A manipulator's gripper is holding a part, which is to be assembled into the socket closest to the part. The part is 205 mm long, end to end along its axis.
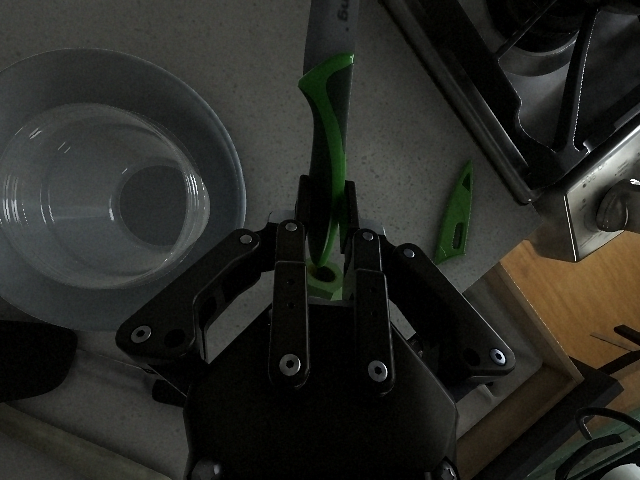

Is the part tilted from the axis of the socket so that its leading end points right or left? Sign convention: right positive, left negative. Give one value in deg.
13.4
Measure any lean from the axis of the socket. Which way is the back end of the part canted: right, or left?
It's canted left.
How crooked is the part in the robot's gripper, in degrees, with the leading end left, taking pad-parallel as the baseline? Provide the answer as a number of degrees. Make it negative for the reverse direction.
-4.4
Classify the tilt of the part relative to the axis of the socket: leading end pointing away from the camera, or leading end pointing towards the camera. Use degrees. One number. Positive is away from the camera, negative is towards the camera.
8.5
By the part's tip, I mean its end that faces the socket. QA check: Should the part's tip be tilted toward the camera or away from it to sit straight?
The tip should be tilted 8.5° toward the camera.
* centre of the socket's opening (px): [322, 273]
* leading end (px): [319, 265]
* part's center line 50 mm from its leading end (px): [323, 200]
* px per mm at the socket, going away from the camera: 0.9
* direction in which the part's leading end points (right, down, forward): [-0.06, 0.80, 0.59]
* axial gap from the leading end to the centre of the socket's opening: 5.3 mm
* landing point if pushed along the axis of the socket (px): [316, 271]
